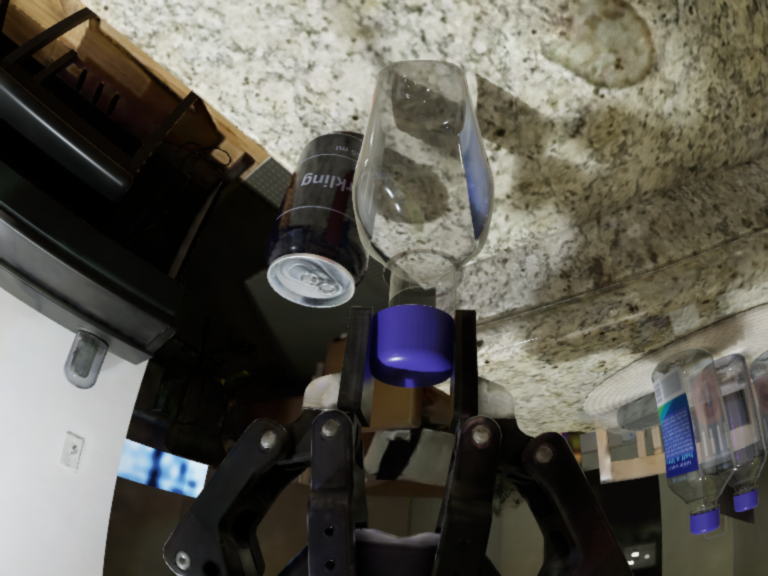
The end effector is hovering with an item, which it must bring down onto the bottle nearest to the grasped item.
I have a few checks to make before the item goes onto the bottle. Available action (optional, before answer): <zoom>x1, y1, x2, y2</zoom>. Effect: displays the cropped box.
<zoom>340, 240, 500, 400</zoom>
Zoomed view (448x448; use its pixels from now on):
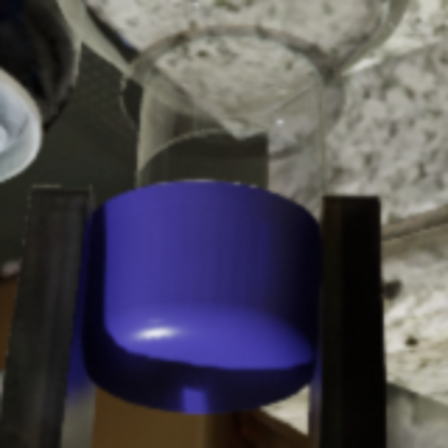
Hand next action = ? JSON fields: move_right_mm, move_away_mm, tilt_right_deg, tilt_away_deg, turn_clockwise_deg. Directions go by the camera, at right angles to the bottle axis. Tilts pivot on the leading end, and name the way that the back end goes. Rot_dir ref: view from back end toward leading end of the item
{"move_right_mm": 3.7, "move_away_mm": -1.9, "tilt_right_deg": -1, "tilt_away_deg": -1, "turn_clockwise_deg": 0}
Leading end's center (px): (203, 239)
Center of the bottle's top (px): (232, 188)
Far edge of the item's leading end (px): (202, 289)
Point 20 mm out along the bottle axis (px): (229, 328)
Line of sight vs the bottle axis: 59°
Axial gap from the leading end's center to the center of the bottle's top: 6.6 mm
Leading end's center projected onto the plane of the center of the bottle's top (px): (204, 195)
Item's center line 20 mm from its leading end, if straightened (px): (197, 383)
